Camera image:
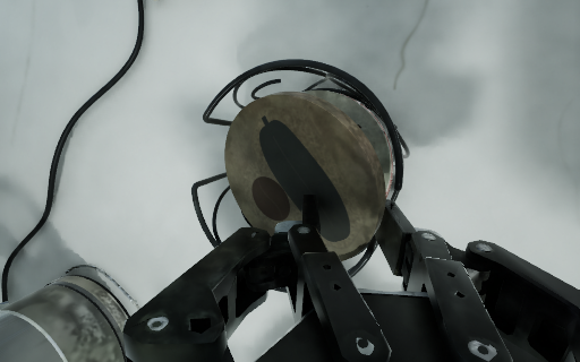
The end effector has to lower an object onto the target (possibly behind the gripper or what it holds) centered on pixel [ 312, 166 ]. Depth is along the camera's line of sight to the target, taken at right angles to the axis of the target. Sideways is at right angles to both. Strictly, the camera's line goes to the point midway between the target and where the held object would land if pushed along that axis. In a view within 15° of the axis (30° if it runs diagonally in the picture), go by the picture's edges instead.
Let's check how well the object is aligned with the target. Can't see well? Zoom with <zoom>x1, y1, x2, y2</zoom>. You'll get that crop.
<zoom>190, 30, 480, 320</zoom>
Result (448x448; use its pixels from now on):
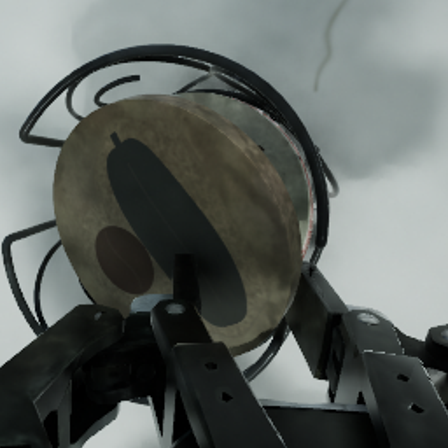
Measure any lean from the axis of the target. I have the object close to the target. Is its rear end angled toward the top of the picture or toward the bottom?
Bottom
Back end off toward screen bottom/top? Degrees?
Toward screen bottom, 6°
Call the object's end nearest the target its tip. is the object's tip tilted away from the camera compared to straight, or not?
no
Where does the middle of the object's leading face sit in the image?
[169, 231]
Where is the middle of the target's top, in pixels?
[189, 210]
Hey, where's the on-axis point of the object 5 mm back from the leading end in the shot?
[161, 237]
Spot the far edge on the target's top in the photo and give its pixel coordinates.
[98, 255]
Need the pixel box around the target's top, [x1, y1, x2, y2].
[87, 93, 308, 320]
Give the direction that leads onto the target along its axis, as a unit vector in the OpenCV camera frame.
[0.34, -0.17, 0.93]
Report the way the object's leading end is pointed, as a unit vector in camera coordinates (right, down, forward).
[0.56, -0.40, 0.72]
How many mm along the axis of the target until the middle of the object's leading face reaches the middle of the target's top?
Hard to tell at this size: about 27 to 49 mm. A closer look would help.
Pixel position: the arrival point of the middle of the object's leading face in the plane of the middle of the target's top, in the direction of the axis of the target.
[194, 218]
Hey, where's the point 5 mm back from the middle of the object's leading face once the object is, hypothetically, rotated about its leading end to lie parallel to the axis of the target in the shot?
[165, 234]
